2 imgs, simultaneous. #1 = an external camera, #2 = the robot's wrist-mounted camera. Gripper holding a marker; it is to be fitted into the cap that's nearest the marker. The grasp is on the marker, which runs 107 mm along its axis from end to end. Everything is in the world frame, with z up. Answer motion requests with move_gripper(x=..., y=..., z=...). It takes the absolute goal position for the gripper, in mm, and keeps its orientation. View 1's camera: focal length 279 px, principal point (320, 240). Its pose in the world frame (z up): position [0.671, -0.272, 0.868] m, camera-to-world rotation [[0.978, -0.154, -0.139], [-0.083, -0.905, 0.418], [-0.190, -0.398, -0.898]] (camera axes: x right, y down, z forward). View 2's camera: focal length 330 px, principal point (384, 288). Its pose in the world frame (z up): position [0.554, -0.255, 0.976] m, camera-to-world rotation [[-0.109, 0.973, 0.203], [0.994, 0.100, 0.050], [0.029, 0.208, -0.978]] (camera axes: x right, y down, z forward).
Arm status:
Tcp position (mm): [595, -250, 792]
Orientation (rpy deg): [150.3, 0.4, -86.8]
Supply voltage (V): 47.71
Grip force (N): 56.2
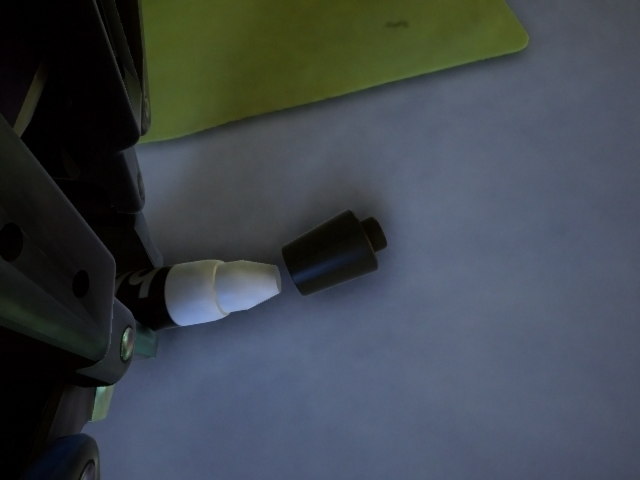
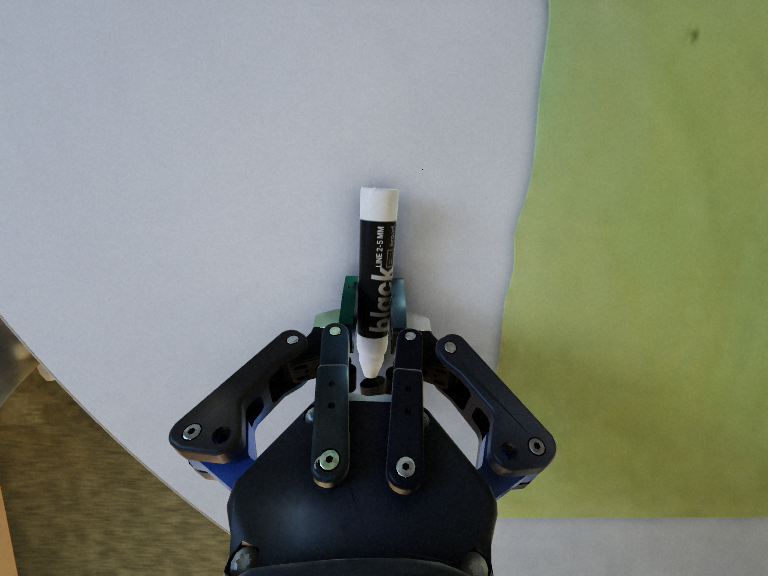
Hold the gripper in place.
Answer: move_gripper(x=595, y=-250, z=792)

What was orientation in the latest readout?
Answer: [150.3, 0.4, -86.8]
